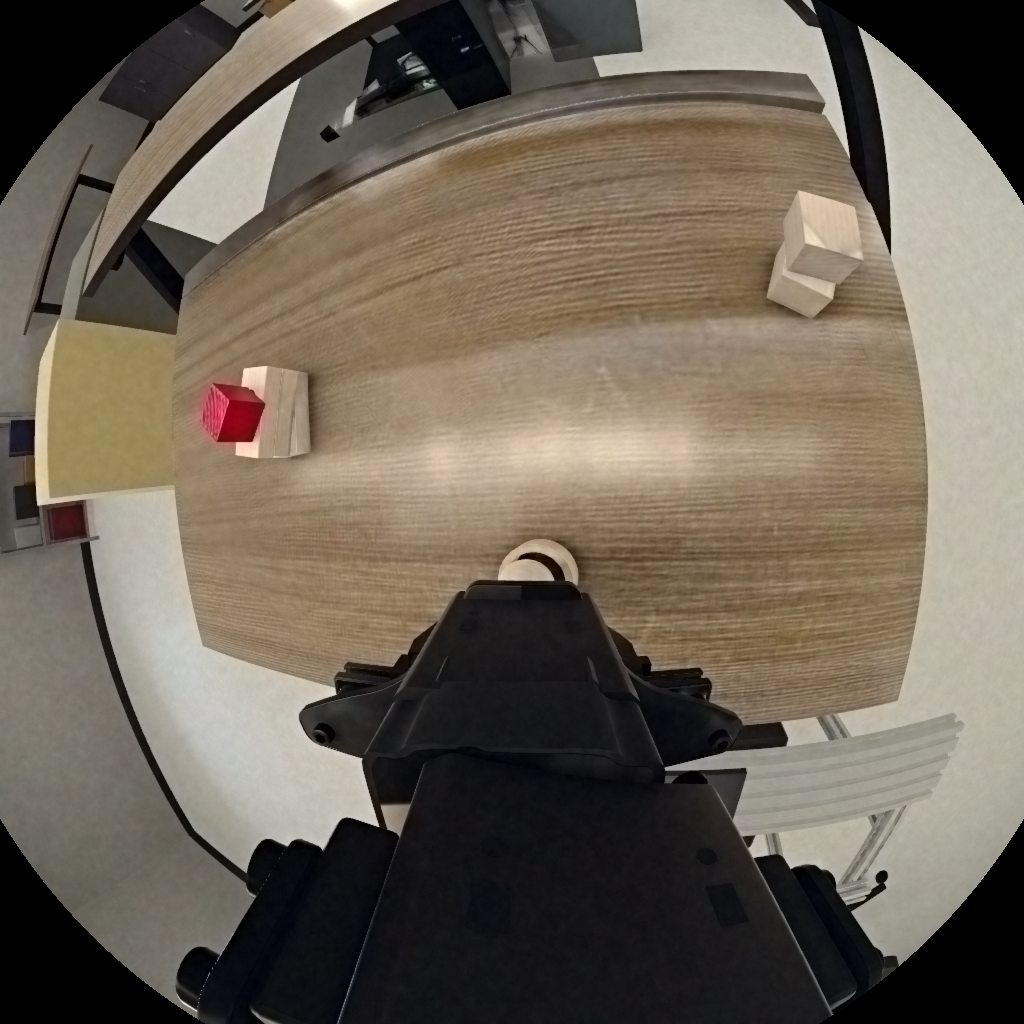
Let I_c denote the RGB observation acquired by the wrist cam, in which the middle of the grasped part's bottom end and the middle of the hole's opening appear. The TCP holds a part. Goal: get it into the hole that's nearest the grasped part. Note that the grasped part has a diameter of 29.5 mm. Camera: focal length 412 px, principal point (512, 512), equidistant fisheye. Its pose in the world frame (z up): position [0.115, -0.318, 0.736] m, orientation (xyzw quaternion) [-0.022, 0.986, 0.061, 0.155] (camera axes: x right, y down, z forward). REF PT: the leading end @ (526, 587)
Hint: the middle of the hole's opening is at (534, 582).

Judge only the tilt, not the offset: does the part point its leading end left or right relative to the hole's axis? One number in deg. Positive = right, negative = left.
-16
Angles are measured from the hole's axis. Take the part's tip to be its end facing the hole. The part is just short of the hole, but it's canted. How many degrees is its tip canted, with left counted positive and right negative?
+16°
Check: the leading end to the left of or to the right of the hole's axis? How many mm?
Left, 2.7 mm
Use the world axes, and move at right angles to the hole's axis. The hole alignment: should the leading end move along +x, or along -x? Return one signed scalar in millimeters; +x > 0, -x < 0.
-2.7
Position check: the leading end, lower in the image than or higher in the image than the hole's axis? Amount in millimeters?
Lower, 0.6 mm
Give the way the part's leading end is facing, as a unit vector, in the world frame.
[0.27, 0.03, -0.96]
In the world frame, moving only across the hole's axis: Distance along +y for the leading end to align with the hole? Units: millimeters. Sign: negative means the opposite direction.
-0.7
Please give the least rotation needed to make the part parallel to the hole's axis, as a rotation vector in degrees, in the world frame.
[-1, 16, 0]
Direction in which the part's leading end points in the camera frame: [0.04, -0.10, 0.99]
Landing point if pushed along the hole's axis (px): (530, 583)
